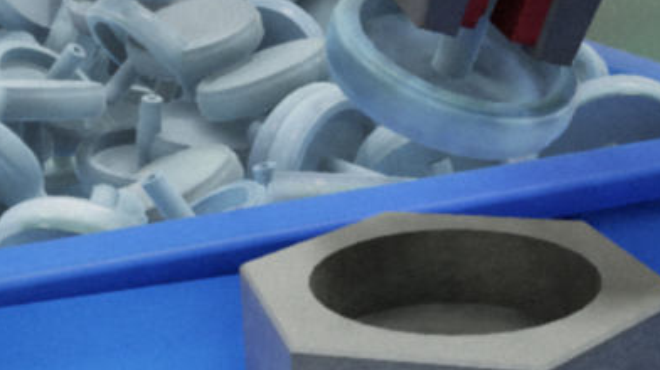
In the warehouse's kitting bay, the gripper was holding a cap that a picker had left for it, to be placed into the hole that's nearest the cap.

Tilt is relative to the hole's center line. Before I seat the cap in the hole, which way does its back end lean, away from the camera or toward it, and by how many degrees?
Toward the camera, by 16 degrees.
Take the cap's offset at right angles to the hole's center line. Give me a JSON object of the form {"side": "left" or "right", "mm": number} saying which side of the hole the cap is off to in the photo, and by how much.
{"side": "left", "mm": 1.3}
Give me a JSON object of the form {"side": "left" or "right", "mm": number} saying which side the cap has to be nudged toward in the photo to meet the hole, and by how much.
{"side": "right", "mm": 1.3}
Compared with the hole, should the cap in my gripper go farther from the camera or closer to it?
It should go closer to the camera.
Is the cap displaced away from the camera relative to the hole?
Yes
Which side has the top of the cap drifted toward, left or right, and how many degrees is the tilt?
Right, 19°
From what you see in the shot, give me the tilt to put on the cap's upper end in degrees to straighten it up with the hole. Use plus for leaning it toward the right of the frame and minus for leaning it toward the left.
-19°
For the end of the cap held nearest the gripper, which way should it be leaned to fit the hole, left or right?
left
